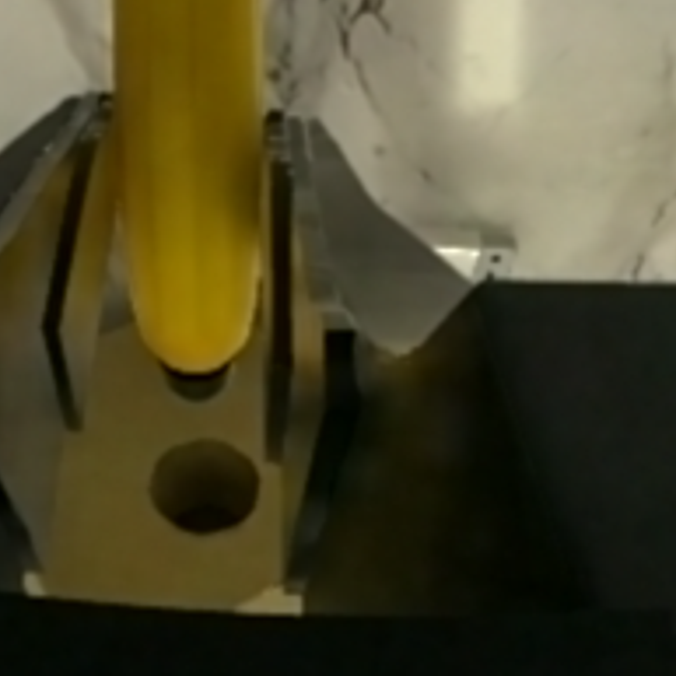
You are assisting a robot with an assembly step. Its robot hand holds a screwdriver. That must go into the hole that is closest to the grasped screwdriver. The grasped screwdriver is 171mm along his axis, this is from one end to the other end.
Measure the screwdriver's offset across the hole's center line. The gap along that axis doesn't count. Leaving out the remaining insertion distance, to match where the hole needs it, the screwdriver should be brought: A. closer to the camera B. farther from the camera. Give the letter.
B
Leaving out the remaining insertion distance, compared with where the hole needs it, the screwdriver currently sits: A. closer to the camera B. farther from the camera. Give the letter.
A
